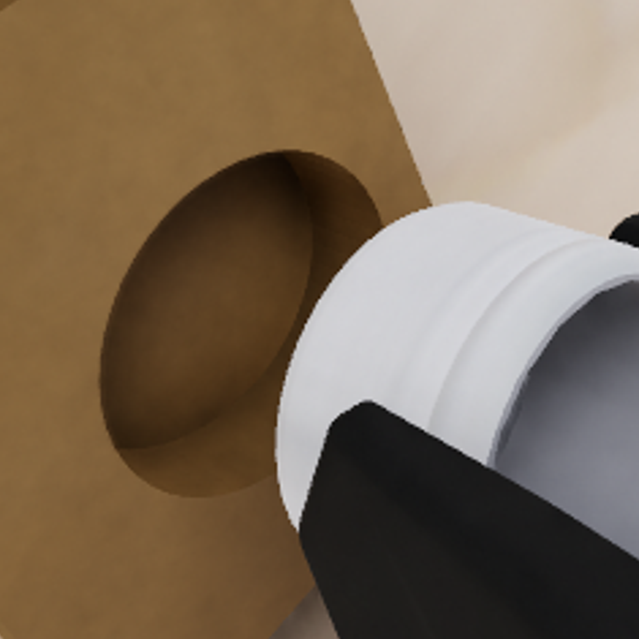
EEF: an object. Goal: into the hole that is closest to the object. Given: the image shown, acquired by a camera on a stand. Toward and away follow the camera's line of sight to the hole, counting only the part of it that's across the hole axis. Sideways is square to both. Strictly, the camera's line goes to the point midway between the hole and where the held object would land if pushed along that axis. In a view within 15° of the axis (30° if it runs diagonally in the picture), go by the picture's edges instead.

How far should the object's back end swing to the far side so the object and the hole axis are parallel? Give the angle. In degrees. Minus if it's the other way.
+1.9
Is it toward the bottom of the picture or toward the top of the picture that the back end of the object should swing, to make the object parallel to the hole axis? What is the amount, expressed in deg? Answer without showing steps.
Down, 2.1°
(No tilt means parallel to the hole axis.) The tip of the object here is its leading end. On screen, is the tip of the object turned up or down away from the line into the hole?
down
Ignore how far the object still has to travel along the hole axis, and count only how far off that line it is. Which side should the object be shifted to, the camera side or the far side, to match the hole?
The far side, 2.5 mm.
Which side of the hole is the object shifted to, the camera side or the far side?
The camera side, 2.5 mm.
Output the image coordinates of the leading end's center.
x=413, y=380
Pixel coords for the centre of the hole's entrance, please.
x=258, y=321
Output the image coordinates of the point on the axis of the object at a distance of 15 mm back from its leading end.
x=541, y=433
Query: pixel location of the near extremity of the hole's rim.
x=132, y=261
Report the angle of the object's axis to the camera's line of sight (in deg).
48.5°
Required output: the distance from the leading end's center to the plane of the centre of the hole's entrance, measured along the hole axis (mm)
23.6 mm
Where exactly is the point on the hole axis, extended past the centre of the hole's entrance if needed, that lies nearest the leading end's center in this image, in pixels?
x=422, y=401
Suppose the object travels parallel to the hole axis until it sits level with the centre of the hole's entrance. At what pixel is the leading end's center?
x=248, y=301
